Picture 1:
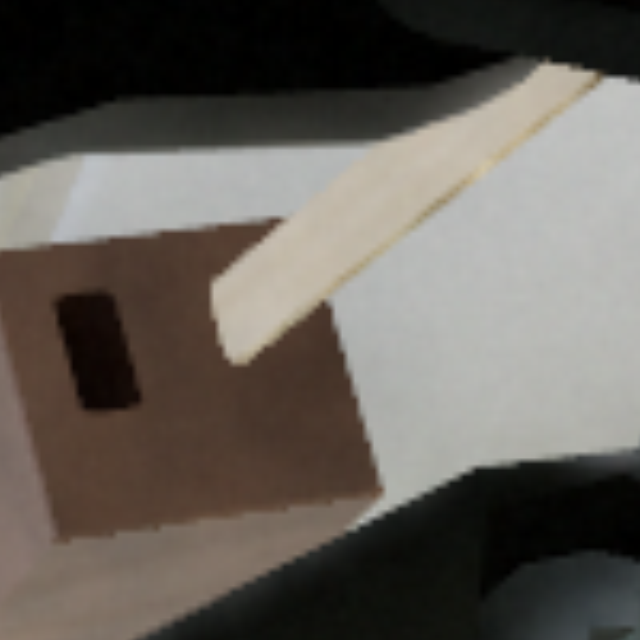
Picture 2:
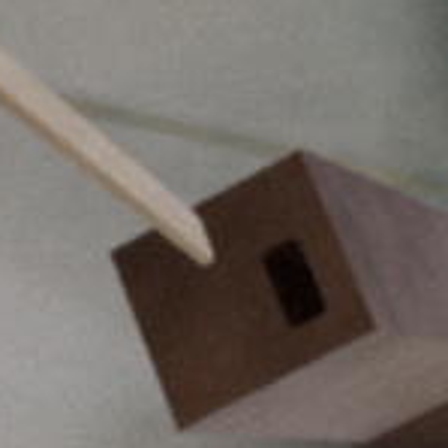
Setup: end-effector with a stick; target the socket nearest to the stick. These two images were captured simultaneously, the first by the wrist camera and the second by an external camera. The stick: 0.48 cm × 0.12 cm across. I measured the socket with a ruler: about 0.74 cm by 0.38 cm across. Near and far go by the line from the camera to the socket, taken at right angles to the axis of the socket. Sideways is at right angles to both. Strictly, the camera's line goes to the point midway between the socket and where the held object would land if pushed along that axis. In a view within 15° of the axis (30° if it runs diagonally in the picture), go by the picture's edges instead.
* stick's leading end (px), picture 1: (227, 323)
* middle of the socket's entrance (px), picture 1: (97, 351)
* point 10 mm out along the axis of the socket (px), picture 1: (156, 281)
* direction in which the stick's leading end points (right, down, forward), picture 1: [-0.37, 0.31, 0.88]
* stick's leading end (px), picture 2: (201, 241)
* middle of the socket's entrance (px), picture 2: (293, 282)
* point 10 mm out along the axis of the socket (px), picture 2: (252, 272)
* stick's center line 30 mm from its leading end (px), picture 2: (51, 118)
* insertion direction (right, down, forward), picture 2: [0.34, 0.26, 0.90]
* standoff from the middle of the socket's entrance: 12.2 mm
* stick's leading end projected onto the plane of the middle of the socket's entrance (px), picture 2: (254, 256)
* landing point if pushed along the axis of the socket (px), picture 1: (153, 407)
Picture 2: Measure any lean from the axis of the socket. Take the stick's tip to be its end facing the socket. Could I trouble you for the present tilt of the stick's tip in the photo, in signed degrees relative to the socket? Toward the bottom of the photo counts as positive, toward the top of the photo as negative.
+10°
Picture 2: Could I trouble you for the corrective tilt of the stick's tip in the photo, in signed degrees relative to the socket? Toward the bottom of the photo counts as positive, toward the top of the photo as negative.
-10°
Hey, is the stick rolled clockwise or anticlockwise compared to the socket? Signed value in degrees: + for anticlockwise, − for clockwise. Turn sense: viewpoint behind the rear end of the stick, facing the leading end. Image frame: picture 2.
2
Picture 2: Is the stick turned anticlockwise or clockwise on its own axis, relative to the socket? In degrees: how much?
anticlockwise, 2°
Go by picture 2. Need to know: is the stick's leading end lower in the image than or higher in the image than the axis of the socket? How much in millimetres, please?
higher, 1.4 mm
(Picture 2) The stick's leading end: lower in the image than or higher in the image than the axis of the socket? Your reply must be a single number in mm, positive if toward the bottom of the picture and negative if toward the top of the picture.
-1.4
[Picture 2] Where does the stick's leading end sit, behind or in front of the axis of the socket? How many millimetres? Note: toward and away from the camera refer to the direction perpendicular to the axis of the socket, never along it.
behind, 4.3 mm
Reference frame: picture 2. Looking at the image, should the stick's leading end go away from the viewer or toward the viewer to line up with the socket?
toward
